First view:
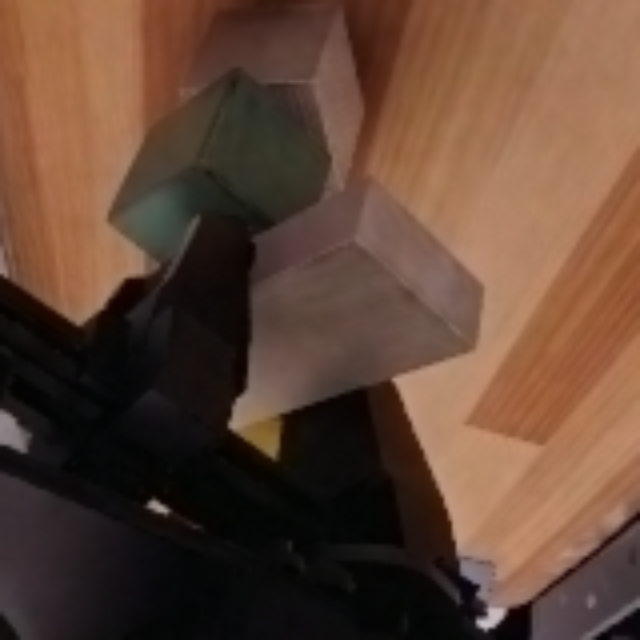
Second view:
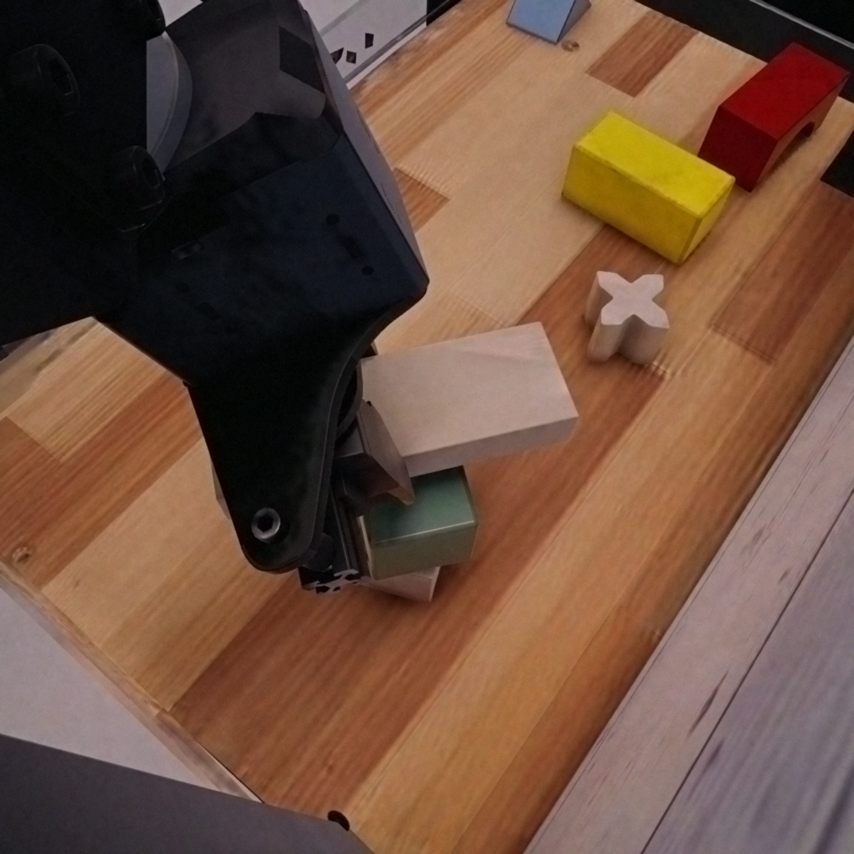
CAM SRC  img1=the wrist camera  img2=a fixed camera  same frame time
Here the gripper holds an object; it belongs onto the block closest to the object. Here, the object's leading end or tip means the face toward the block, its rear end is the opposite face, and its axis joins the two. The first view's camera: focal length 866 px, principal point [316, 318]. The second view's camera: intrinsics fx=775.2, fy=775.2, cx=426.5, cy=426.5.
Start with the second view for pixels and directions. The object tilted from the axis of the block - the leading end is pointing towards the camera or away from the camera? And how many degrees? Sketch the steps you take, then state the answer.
Leading end at [390, 429]
10 mm back along its center line: [389, 411]
If it were straight, that would be at [389, 410]
The difference has a component of 0.5 px towards the camera
At about 3.47 px/mm, that's 0.5 / 3.47 = 0.1 mm
Its rear end leans asin(0.1 / 10) = 1° that way, so its leading end points away from the camera
Answer: 1° away

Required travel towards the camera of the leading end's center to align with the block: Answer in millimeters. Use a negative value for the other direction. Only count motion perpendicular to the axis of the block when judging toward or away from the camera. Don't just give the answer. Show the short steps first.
The second view: leading end at [390, 429], block at [413, 487]
The first view: leading end at [246, 315], block at [202, 240]
Let g be the gap along the axis, d the offset away from the second view's camera, and s the offset to the right in the second view
s ≈ -6.0 mm
In the second view it looks 15.0 mm out along the axis: 0.4 g + 0.92 d + 0.03 s = 15.0
In the first view it looks 10.4 mm out along the axis: 0.78 g + 0.4 d + 0.47 s = 10.4
Solving: g = 10.9 mm, d = 11.8 mm
Answer: 11.8

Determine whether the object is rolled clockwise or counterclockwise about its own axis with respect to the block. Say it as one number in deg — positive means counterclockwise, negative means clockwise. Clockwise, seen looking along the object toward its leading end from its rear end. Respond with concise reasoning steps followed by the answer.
Across its leading end, its midline runs from [219, 467] to [551, 393]
Matched to the block, that would run from [218, 464] to [552, 396]
So it's rolled about 1° counterclockwise
Answer: 1

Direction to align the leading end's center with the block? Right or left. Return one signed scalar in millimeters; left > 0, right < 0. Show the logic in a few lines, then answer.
Leading end at [390, 429], block at [413, 487]
Gap along the axis ≈ 10.9 mm
Pushed straight on, it lands at [390, 447]
Its miss has a component of 22.2 px left
Scale that way ≈ 3.68 px/mm
Offset = 22.2 / 3.68 = 6.0 mm
Answer: -6.0

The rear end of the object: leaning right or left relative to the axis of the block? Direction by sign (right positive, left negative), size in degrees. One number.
0
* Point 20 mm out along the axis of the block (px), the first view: [171, 320]
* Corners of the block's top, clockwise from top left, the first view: [99, 222], [196, 160], [309, 258], [208, 305]
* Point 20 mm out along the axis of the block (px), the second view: [414, 454]
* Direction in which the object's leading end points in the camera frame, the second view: [-0.03, 0.46, 0.89]
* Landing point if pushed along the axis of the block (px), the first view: [260, 272]
